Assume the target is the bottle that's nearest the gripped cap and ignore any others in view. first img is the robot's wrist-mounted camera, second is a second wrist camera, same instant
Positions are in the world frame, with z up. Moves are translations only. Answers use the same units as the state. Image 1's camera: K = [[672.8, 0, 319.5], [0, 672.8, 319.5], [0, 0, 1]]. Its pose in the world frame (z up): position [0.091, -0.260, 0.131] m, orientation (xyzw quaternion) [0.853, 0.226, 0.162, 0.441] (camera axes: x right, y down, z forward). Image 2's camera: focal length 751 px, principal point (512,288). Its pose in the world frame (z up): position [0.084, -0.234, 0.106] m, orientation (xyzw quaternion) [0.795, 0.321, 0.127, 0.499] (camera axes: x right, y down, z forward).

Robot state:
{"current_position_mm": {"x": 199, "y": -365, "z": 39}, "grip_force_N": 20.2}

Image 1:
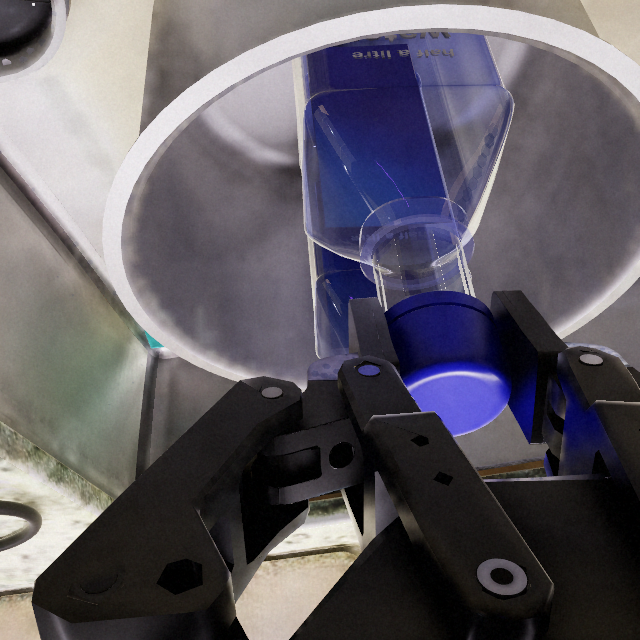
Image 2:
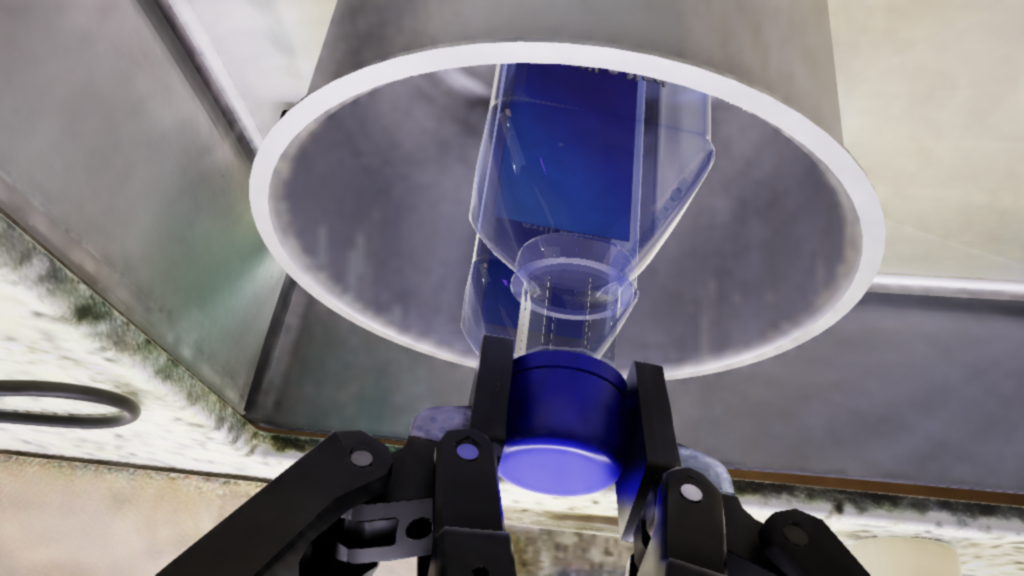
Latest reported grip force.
20.2 N
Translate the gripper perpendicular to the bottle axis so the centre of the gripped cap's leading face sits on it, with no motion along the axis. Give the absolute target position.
{"x": 199, "y": -365, "z": 39}
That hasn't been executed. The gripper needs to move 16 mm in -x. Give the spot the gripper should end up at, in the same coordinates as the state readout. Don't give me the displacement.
{"x": 183, "y": -365, "z": 39}
